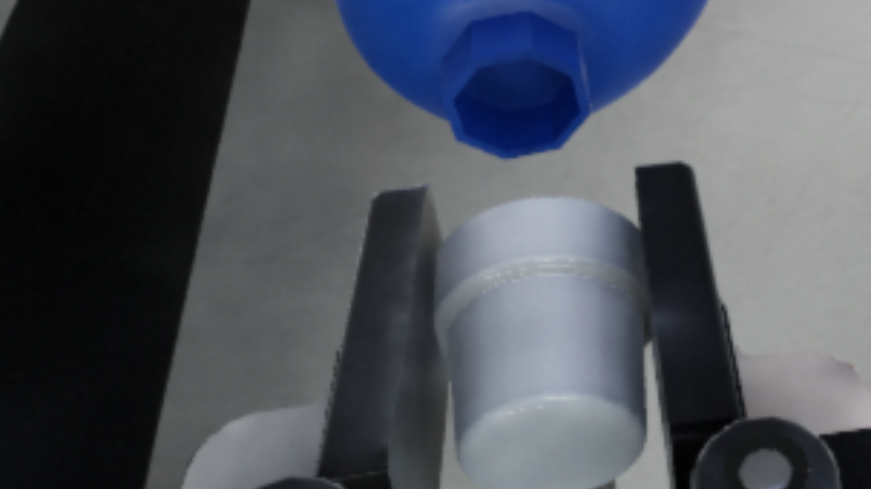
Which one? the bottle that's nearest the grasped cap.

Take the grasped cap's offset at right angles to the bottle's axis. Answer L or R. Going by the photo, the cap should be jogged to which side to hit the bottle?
L
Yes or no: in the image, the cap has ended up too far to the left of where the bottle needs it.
No
